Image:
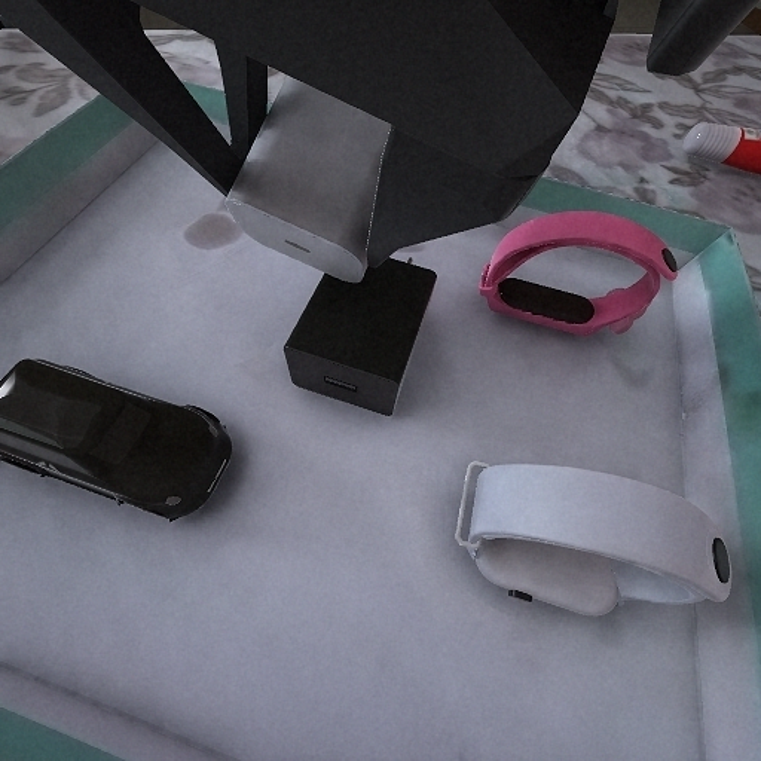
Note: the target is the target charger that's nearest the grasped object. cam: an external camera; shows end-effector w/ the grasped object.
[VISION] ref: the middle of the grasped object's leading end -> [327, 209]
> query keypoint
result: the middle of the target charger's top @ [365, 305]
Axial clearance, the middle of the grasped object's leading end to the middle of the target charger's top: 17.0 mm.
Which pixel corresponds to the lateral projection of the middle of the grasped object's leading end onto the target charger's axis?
[367, 270]

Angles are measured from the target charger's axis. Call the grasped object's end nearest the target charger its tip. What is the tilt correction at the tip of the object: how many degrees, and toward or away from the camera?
25° toward the camera

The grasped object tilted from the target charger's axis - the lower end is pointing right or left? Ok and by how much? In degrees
1° left

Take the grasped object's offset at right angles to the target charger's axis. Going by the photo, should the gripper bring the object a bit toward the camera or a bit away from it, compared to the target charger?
A bit toward the camera, 28 mm.

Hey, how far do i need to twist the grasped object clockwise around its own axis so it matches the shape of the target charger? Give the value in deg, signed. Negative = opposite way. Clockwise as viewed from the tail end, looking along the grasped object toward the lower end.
-2

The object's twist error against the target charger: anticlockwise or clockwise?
The twist error is clockwise.

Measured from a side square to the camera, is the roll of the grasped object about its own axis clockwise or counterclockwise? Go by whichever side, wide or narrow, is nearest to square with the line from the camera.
clockwise

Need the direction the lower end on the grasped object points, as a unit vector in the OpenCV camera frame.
[-0.09, 0.07, 0.99]

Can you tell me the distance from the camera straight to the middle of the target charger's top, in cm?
13.9 cm

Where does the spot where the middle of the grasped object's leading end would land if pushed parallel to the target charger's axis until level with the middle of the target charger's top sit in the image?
[329, 247]

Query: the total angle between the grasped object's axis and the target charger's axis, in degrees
25
